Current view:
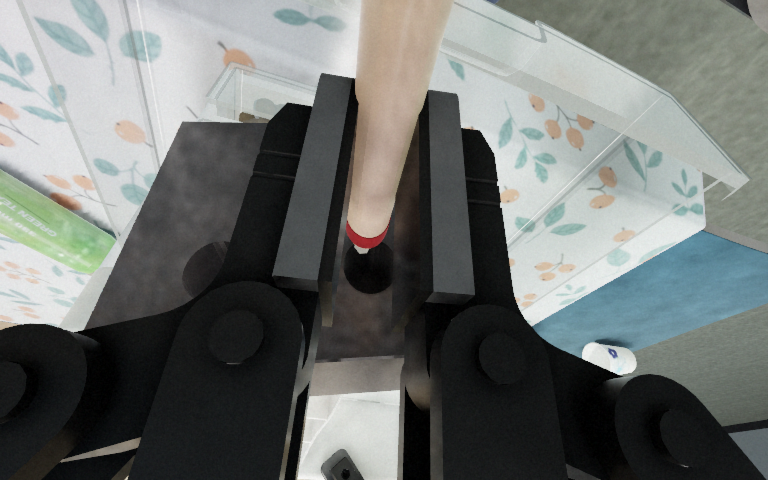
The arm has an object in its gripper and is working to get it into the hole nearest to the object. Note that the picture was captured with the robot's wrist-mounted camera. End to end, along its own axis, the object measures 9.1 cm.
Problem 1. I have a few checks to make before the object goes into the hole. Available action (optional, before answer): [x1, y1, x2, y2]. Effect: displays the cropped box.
[200, 30, 530, 360]
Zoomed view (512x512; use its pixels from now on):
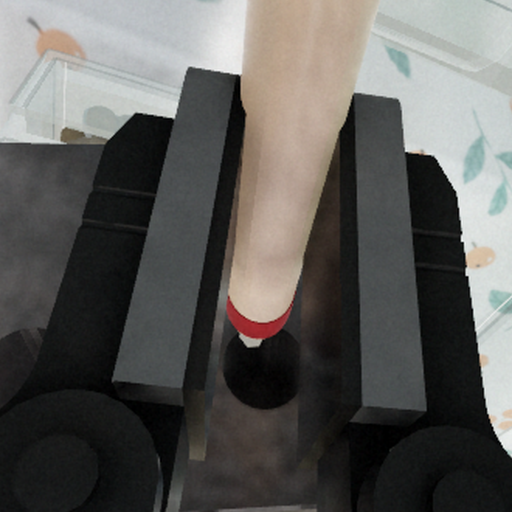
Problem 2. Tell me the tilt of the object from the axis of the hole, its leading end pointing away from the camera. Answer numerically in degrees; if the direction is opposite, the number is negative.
11
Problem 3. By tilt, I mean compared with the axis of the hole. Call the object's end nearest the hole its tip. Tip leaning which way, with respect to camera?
Away from the camera.
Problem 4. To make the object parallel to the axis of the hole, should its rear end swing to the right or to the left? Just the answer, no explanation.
left
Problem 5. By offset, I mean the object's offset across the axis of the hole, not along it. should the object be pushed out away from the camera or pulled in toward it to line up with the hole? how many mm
pulled in toward the camera, 4.7 mm
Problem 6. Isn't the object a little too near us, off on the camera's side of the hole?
No
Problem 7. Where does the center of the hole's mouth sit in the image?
(264, 364)
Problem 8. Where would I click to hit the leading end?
(252, 332)
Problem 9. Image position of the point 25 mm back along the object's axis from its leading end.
(266, 258)
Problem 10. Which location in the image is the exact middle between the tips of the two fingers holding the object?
(279, 189)
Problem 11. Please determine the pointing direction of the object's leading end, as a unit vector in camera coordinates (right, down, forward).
[-0.13, 0.45, 0.88]
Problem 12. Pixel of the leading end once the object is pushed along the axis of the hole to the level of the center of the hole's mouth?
(252, 343)
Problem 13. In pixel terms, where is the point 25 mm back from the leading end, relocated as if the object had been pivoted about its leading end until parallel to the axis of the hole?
(258, 234)
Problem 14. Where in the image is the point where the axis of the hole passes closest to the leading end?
(265, 353)
